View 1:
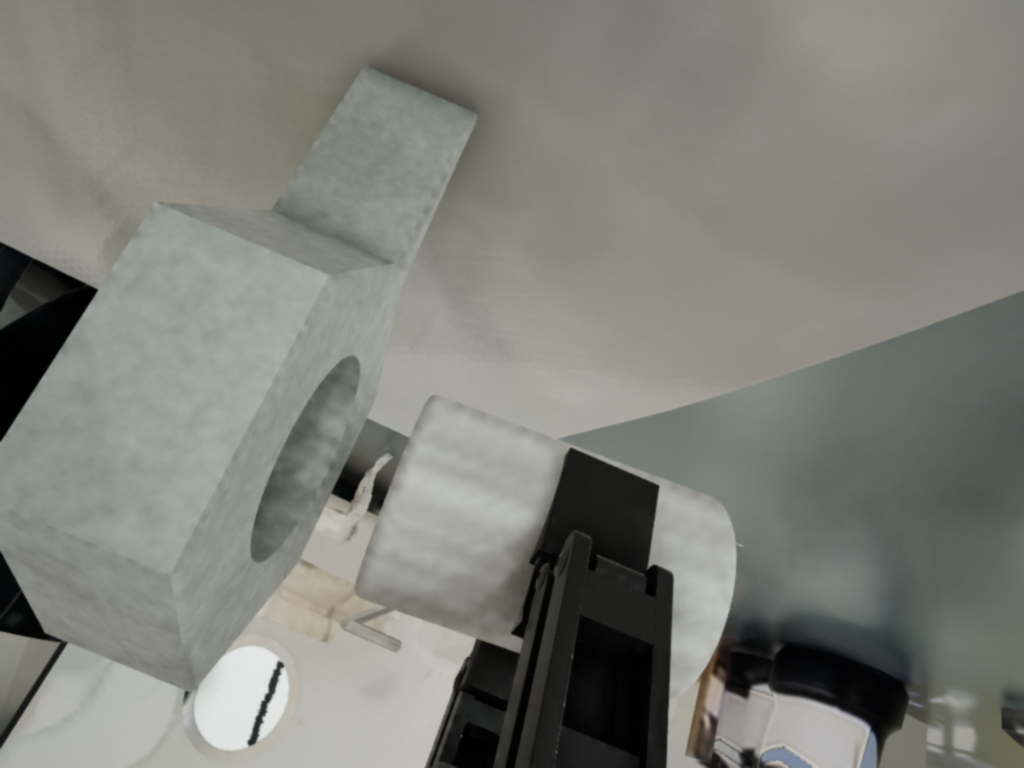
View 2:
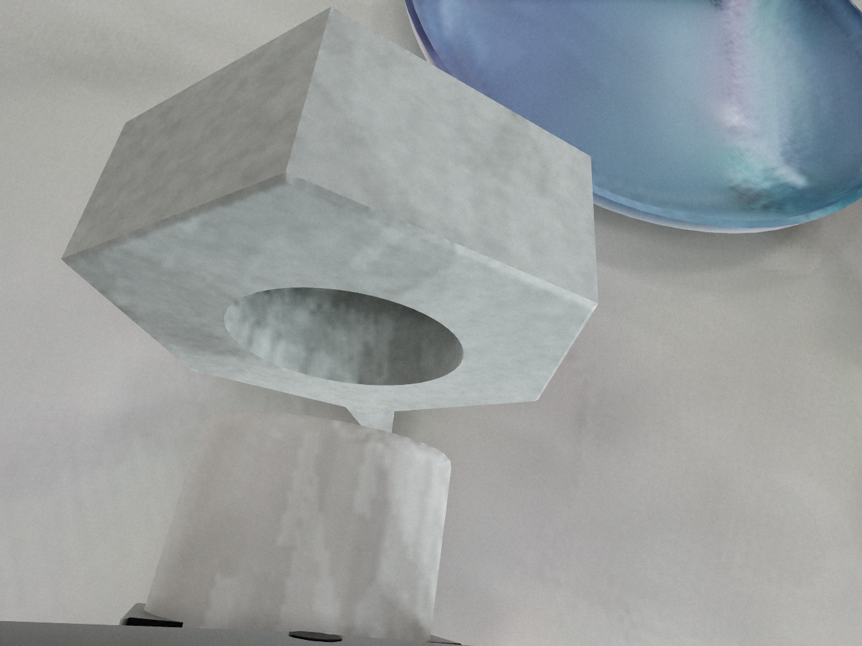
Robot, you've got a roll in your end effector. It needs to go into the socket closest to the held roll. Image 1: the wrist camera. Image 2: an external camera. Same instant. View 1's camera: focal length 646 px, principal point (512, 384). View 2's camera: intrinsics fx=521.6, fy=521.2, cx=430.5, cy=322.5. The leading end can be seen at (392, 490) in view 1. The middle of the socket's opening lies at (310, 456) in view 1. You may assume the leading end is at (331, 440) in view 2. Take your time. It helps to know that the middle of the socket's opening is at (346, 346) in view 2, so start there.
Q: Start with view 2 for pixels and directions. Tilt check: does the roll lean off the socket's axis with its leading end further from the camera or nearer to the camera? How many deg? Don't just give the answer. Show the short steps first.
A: If it were straight, the roll would be seen about 78° from end-on
It's seen about 82° from end-on
Its back end leans 82 - 78 = 4° further from the camera, so its leading end points nearer to the camera
Final answer: 4° nearer
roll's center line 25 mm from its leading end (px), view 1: (513, 533)
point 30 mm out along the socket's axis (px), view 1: (454, 516)
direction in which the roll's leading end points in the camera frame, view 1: [-0.93, -0.35, -0.07]
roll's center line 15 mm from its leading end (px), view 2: (311, 536)
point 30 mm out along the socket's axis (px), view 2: (315, 521)
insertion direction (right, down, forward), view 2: [0.09, -0.90, 0.43]
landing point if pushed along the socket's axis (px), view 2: (348, 346)
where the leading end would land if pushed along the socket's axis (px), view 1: (310, 456)
